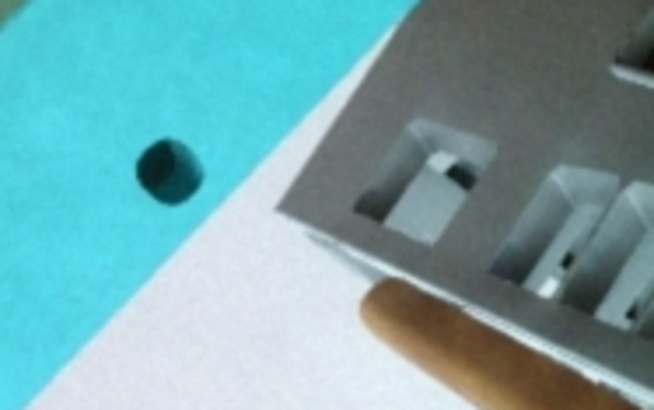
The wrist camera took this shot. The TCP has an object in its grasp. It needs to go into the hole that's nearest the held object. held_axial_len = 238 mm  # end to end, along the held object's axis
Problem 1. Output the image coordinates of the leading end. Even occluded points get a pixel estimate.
(390, 309)
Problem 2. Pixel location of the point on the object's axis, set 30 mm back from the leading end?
(492, 371)
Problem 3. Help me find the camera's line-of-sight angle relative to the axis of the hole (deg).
13.9 degrees
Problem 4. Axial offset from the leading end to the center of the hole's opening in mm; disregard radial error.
Unclear when looking along the axis: roughly 110 to 144 mm. A side view would settle it.
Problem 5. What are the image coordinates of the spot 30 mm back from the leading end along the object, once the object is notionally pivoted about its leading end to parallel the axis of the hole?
(496, 365)
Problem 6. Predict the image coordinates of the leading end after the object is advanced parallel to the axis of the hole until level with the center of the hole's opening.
(135, 174)
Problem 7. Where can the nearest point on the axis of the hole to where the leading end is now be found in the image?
(440, 303)
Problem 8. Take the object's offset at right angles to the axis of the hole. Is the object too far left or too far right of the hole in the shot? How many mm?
Left, 5.4 mm
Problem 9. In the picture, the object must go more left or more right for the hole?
More right
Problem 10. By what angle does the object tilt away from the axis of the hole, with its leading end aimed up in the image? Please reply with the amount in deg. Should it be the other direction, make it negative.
+1.1
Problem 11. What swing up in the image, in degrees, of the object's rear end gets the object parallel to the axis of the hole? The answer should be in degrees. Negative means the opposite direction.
+1.1
